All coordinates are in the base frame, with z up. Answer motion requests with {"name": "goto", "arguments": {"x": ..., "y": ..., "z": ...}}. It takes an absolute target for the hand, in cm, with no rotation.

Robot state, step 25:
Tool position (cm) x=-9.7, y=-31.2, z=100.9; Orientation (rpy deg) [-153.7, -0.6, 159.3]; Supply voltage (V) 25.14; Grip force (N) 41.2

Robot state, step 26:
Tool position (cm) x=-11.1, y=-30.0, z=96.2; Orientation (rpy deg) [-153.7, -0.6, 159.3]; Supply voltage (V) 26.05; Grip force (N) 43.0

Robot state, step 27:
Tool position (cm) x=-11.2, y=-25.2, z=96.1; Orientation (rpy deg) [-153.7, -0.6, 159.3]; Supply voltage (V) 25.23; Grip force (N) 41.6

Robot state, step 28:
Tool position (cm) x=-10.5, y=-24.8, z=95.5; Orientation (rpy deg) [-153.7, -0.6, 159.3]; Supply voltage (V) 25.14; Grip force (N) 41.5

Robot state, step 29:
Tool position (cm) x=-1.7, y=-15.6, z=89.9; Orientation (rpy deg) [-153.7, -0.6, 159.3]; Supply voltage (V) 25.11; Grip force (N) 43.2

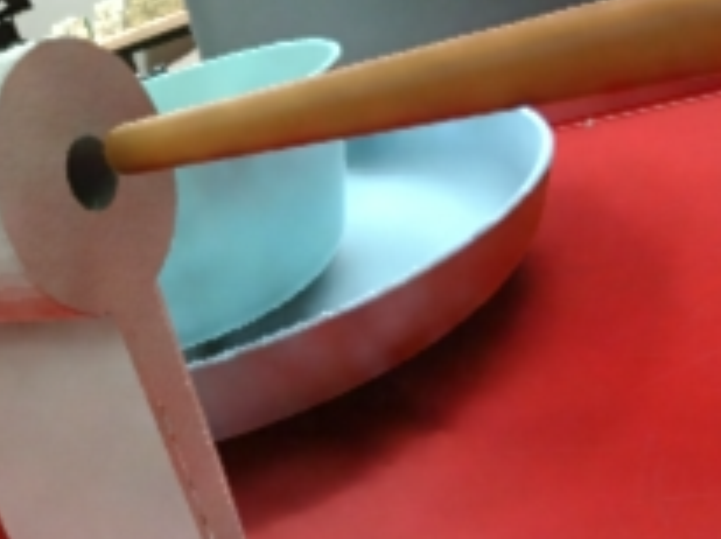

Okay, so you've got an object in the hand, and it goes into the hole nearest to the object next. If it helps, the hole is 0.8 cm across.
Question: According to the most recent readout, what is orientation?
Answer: [-153.7, -0.6, 159.3]

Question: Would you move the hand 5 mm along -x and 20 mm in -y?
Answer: {"name": "goto", "arguments": {"x": -2.2, "y": -17.6, "z": 89.9}}
